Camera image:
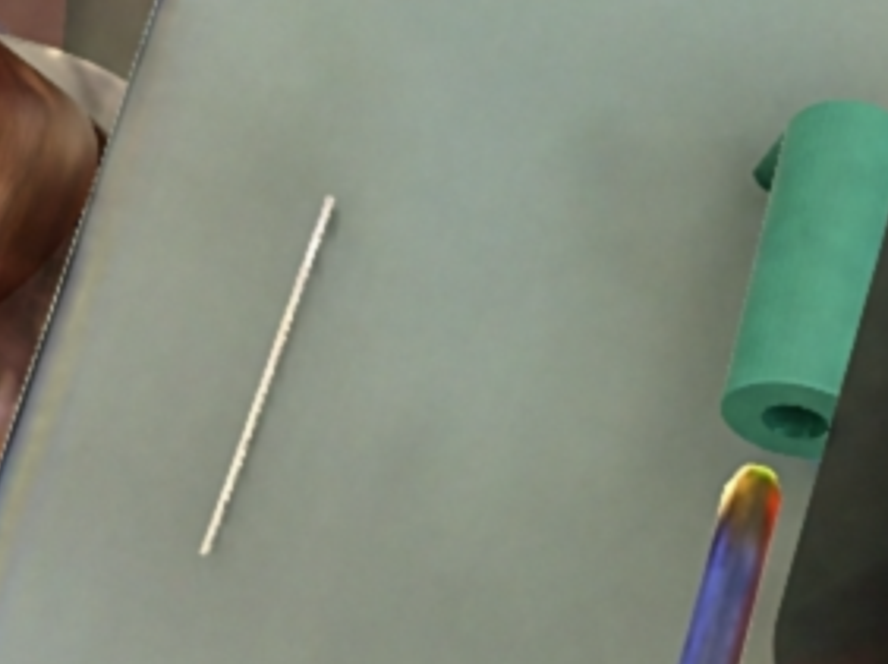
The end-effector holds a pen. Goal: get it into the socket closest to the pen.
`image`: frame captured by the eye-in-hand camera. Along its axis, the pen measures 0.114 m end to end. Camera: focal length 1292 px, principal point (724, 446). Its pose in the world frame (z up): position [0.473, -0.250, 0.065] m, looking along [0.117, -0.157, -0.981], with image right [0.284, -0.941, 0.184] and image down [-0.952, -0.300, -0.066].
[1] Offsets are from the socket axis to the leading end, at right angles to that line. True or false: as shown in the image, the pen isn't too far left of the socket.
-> False
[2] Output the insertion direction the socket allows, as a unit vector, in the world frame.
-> [0.94, 0.00, -0.35]
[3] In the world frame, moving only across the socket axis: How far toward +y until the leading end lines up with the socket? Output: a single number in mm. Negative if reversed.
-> -2.7
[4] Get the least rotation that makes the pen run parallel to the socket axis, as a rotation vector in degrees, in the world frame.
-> [0, 5, 1]
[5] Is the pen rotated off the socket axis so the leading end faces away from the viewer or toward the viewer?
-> toward
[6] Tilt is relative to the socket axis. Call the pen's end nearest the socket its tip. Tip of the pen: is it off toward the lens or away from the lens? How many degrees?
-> Toward the lens, 4°
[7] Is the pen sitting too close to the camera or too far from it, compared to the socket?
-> Too far
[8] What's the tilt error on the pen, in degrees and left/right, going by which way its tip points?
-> 2° right
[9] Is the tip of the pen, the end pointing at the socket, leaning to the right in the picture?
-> Yes
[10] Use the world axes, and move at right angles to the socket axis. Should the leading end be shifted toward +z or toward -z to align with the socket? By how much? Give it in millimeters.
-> 4.2 mm +z
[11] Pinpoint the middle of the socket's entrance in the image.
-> (794, 422)
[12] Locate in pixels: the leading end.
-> (758, 472)
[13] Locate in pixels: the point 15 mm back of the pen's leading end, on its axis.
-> (734, 566)
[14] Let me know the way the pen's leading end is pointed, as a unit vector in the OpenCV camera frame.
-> [0.24, -0.89, 0.38]
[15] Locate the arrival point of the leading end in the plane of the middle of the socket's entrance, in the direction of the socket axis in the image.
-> (768, 428)
